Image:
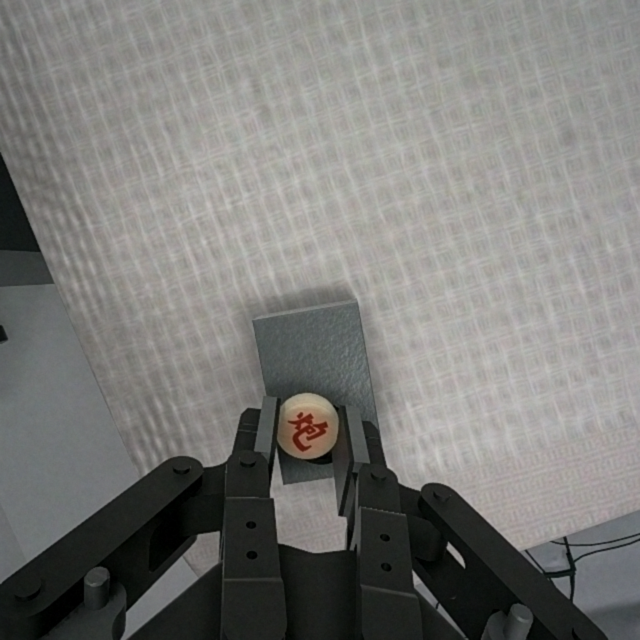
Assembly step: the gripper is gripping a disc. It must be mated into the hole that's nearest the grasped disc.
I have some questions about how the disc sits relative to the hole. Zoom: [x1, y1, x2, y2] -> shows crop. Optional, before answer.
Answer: [180, 330, 380, 530]
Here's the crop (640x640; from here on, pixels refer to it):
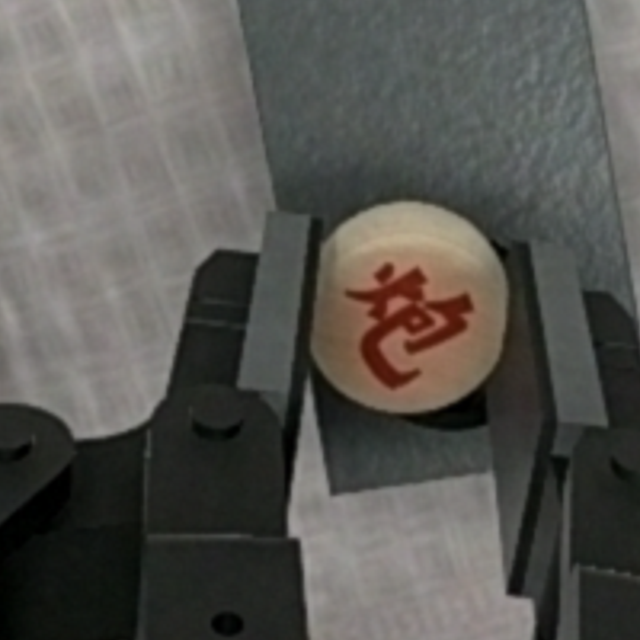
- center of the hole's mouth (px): (449, 331)
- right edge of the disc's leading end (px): (499, 299)
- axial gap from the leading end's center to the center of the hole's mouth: 7 mm
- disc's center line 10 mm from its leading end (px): (407, 326)
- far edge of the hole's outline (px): (429, 429)

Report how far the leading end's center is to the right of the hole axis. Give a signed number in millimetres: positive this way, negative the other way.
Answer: -7
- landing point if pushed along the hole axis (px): (410, 269)

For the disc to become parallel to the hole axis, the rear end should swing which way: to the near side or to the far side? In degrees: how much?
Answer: 11° to the near side

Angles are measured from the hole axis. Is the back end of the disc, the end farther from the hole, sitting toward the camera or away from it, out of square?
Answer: Away from it

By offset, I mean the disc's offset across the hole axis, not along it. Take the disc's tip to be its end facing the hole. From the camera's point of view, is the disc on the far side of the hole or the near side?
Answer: The near side

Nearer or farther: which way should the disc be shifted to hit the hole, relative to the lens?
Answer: Farther
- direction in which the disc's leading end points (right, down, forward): [-0.04, -0.30, 0.95]
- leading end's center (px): (405, 285)

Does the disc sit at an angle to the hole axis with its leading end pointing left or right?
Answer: left
